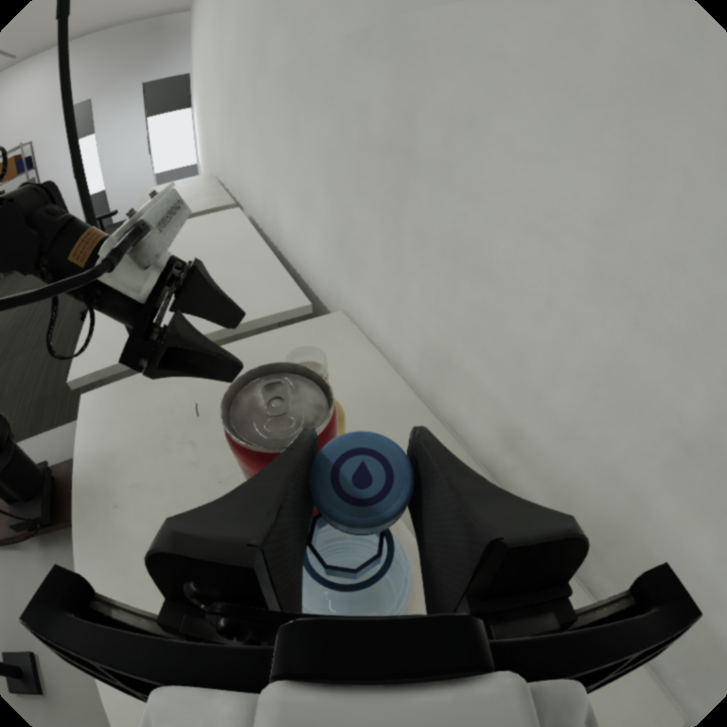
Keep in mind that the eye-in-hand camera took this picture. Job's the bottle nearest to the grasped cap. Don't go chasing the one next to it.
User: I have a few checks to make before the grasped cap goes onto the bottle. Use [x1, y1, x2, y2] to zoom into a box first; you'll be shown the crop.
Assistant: [220, 350, 490, 620]
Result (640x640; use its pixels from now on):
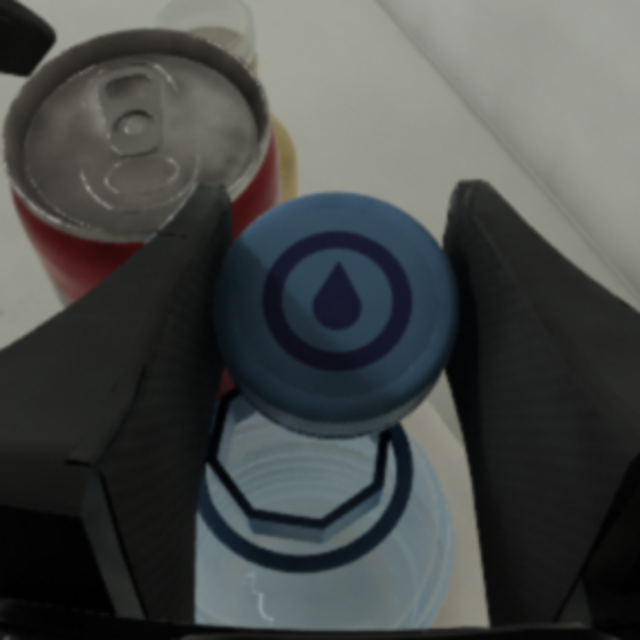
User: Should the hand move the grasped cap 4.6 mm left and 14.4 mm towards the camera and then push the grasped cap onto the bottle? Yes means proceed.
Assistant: No. Tilt the grasped cap's tail end 11° away from the camera, pivoting on its bottom. Then make that move, and guide it straight on.
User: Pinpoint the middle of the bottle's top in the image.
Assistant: (299, 441)
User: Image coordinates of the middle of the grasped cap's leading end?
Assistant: (334, 328)
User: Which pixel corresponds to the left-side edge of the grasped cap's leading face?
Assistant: (220, 325)
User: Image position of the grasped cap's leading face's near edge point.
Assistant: (334, 440)
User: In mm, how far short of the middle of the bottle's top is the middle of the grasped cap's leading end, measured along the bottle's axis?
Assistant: 6.3 mm
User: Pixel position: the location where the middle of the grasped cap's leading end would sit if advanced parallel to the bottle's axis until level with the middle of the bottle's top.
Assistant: (333, 348)
